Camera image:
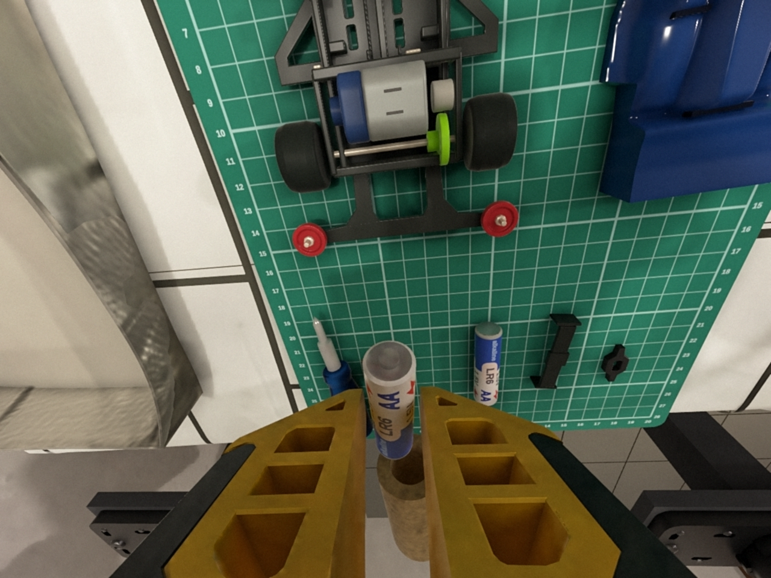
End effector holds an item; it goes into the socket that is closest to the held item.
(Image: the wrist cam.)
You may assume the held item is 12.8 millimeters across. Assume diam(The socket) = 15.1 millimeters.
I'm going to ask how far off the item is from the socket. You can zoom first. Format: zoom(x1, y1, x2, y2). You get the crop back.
zoom(240, 308, 510, 578)
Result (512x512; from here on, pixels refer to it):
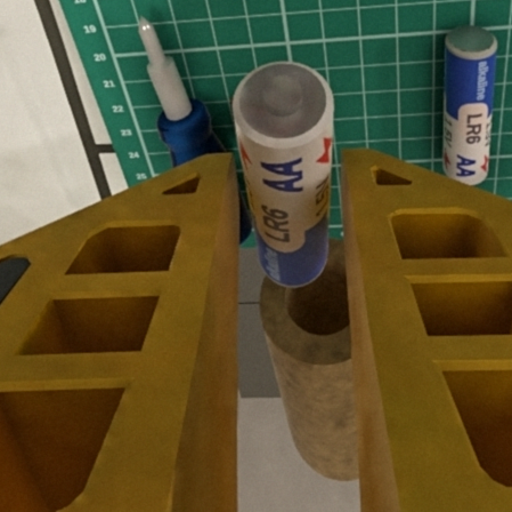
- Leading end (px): [292, 251]
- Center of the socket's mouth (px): [322, 295]
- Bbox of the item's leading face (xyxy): [258, 216, 327, 289]
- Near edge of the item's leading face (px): [298, 289]
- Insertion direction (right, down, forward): [0.13, 0.86, 0.49]
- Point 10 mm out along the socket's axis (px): [317, 264]

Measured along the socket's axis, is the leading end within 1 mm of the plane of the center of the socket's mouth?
No
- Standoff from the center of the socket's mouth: 16.2 mm
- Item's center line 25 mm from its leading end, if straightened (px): [274, 156]
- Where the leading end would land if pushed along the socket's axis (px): [302, 302]

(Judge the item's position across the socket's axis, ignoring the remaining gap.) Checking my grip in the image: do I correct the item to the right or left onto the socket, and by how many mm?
Right, 4.1 mm

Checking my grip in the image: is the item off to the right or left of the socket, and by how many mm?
Left, 4.1 mm

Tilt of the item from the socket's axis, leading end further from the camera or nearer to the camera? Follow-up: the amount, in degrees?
14° further

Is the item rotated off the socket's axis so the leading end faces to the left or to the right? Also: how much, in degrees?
3° left
